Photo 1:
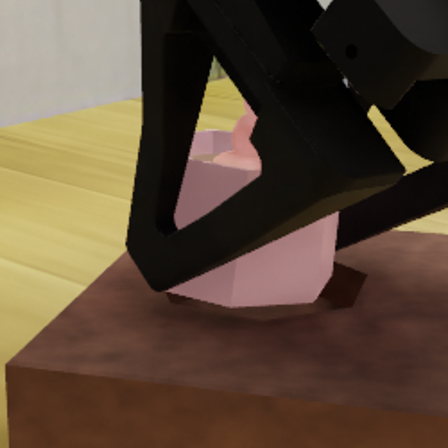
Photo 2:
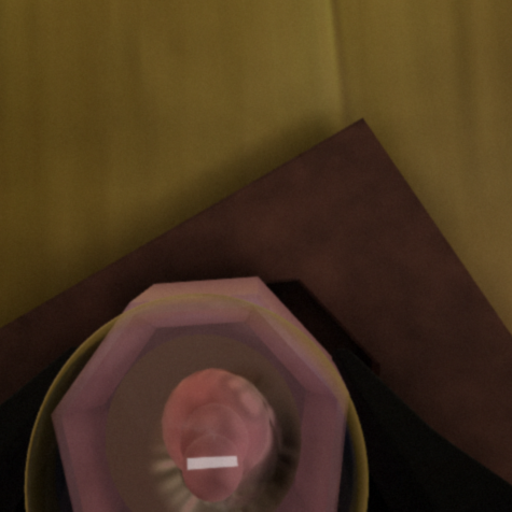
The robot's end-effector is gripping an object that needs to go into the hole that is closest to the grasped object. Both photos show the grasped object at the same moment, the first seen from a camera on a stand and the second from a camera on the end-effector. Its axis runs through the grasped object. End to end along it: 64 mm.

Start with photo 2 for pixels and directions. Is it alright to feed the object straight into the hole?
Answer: No. Tilt the object's tail end 5° left and 2° up in the image, pivoting on its leading end. Shift the object 7.7 mm right and 2.4 mm down in the image. Then guide it straight in.
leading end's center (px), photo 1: (232, 276)
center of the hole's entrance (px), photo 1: (261, 280)
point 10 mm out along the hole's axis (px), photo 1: (261, 241)
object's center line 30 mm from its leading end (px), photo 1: (244, 154)
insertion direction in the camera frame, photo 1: [0.01, 0.94, 0.34]
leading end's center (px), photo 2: (213, 393)
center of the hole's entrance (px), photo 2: (252, 404)
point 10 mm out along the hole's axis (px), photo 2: (250, 411)
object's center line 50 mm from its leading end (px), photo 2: (202, 460)
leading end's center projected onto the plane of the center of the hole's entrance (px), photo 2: (214, 391)
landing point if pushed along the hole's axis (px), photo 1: (232, 285)
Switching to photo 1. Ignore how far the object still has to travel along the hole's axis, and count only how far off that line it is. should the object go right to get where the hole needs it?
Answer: yes
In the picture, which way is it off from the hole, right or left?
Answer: left
